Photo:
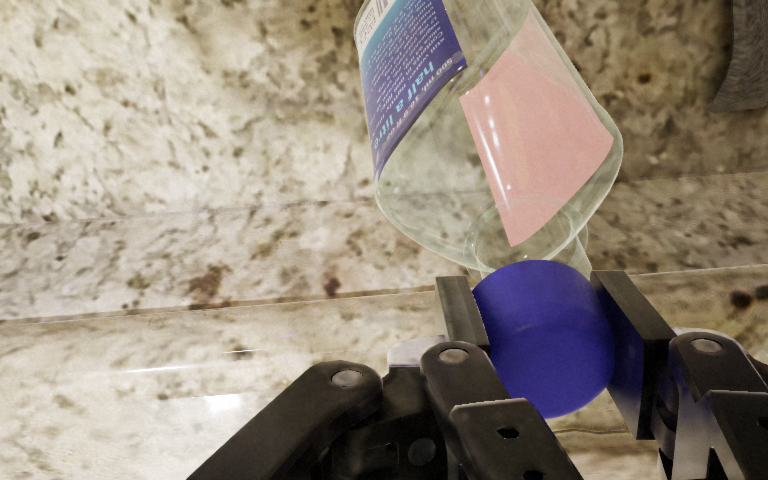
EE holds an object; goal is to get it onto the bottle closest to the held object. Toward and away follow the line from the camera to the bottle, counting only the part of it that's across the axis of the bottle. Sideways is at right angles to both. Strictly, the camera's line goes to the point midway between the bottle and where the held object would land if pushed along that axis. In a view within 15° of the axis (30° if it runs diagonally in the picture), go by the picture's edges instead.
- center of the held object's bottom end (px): [529, 315]
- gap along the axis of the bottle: 9 mm
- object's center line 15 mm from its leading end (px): [542, 359]
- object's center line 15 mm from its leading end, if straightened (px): [546, 365]
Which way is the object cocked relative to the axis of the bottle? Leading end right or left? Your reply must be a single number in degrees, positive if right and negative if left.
1
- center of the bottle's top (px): [539, 284]
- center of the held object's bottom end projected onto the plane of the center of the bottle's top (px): [520, 290]
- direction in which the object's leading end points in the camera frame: [-0.02, -0.52, 0.85]
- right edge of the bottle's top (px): [592, 267]
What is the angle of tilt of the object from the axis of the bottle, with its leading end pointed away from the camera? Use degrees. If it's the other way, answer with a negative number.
8
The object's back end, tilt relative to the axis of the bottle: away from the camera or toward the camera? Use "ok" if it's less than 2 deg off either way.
toward
